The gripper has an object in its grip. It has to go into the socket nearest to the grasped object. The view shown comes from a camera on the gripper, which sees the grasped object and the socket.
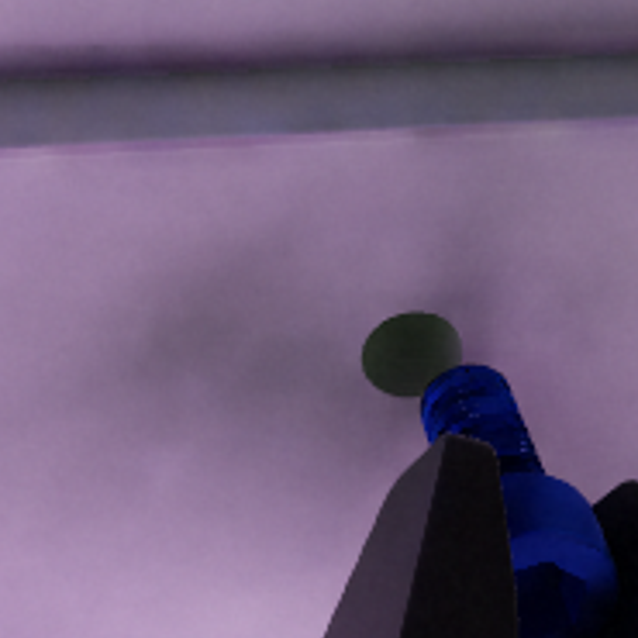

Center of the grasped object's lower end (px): (464, 400)
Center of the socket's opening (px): (412, 355)
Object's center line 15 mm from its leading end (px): (497, 500)
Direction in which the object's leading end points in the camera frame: [-0.16, -0.50, 0.85]
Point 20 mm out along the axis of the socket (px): (445, 494)
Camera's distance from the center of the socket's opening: 16.1 cm
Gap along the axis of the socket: 5.1 mm
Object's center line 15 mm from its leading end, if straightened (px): (493, 507)
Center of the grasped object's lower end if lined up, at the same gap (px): (420, 388)
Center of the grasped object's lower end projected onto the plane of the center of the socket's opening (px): (456, 368)
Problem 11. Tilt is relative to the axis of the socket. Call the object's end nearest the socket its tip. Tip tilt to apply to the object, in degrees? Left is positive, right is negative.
-2°
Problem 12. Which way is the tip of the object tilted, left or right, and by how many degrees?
Left, 2 degrees
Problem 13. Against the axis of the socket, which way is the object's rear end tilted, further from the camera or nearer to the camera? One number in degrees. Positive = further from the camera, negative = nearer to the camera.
-2
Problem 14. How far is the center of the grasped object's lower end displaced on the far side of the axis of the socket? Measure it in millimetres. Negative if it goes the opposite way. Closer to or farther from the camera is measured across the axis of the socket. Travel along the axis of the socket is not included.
+2.5
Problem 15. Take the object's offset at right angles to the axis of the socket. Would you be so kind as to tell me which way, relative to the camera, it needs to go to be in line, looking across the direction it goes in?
Toward the camera
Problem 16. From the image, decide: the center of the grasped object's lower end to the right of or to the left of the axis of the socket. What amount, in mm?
Right, 3.5 mm
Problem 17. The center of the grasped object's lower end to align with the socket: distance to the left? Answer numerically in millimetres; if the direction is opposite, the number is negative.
+3.5
